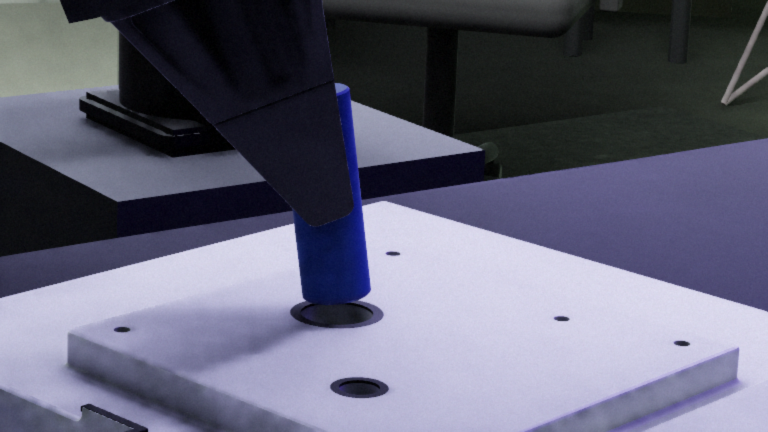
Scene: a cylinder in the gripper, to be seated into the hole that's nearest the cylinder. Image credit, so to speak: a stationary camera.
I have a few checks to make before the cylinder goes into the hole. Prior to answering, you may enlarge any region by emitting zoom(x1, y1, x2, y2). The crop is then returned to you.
zoom(250, 180, 430, 360)
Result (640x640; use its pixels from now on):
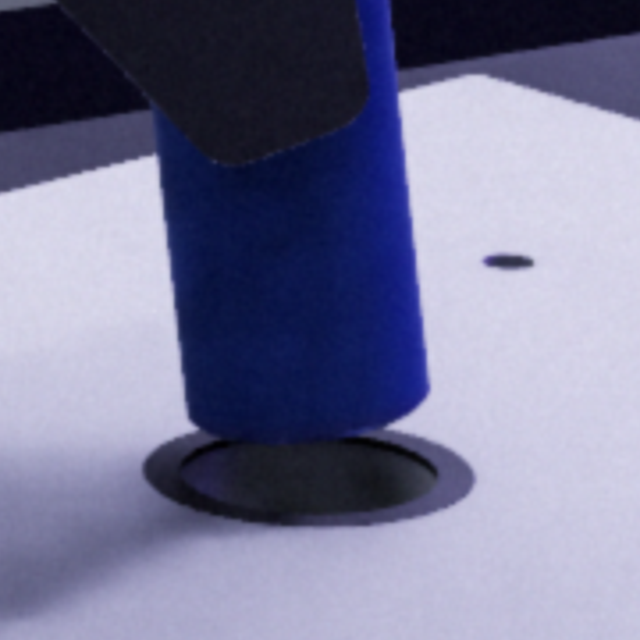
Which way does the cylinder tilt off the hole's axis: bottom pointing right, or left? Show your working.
Bottom at [309, 408]
10 mm back along its center line: [293, 263]
If it were straight, that would be at [314, 263]
The difference has a component of 21.0 px left
At about 15.27 px/mm, that's 21.0 / 15.27 = 1.4 mm
Its top leans asin(1.4 / 10) = 8° that way, so its bottom points right
Final answer: right
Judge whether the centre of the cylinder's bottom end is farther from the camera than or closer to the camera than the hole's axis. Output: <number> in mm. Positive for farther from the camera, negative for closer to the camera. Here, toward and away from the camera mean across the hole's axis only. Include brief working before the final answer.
Bottom at [309, 408], hole at [309, 472]
Gap along the axis ≈ 4.5 mm
Pushed straight in, it lands at [307, 472]
Its miss has a component of 0.2 px closer to the camera
Scale that way ≈ 4.86 px/mm
Offset = 0.2 / 4.86 = 0.0 mm
Final answer: 0.0
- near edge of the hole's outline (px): [307, 514]
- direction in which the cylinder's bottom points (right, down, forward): [0.10, 0.96, 0.27]
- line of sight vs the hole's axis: 71°
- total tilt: 8°
